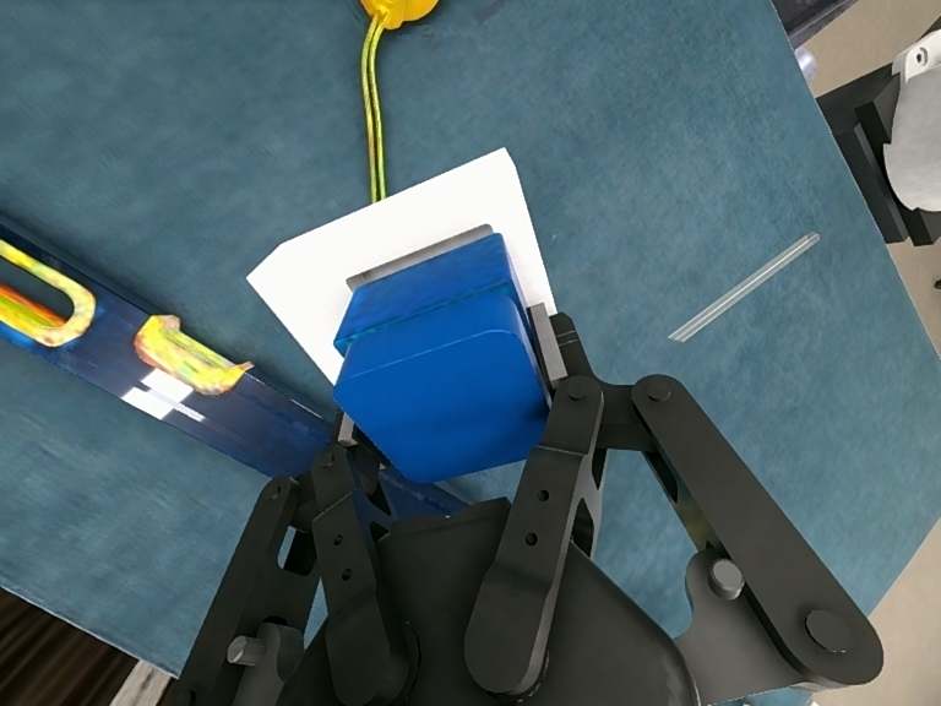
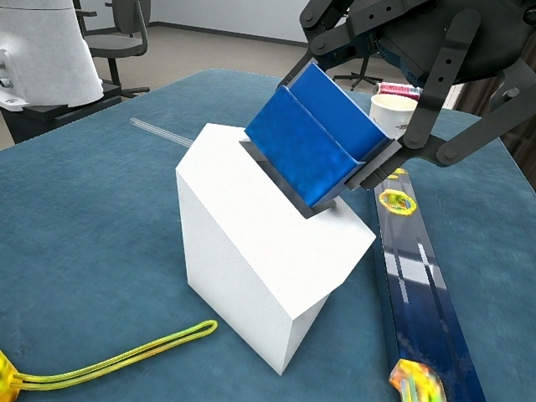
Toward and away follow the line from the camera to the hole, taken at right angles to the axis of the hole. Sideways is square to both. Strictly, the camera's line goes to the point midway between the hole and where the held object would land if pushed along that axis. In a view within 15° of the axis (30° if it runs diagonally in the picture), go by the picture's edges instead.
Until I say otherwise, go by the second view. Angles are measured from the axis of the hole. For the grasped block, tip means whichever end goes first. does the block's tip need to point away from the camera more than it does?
yes
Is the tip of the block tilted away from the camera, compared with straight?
No
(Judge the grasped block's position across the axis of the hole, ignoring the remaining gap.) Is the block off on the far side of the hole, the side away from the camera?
Yes
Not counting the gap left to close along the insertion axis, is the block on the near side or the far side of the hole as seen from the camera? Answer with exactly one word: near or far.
far
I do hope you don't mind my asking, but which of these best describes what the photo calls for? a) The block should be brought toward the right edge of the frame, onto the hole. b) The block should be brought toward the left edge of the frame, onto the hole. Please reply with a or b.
a
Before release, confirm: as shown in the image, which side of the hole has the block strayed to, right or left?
Left
